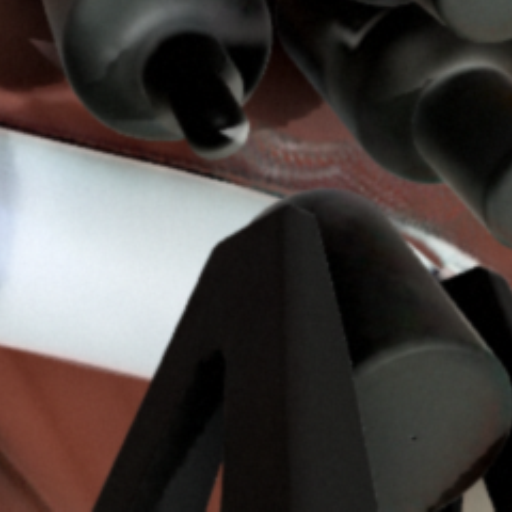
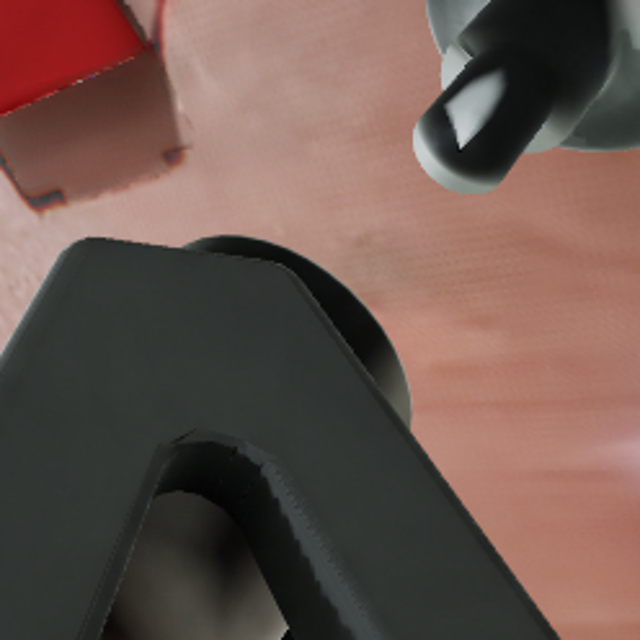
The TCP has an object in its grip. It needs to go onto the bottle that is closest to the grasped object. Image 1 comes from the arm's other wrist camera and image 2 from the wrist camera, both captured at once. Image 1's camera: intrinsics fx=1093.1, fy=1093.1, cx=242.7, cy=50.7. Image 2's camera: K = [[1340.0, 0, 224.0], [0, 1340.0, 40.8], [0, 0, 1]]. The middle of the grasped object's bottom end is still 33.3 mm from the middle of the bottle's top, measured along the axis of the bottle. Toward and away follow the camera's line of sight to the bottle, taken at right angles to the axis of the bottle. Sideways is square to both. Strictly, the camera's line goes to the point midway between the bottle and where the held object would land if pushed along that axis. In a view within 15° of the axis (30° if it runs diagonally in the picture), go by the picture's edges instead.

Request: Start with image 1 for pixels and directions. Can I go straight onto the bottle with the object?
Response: Yes. It's lined up and straight, so slide it straight on.
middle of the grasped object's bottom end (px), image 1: (310, 266)
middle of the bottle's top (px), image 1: (217, 130)
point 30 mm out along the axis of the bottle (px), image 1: (282, 247)
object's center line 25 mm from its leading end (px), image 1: (399, 414)
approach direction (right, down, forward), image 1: [-0.27, -0.38, 0.88]
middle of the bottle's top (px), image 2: (459, 150)
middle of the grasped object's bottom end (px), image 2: (278, 360)
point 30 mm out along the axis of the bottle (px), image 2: (295, 354)
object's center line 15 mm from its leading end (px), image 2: (155, 507)
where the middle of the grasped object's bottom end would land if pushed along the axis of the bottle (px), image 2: (466, 130)
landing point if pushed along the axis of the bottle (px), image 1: (233, 134)
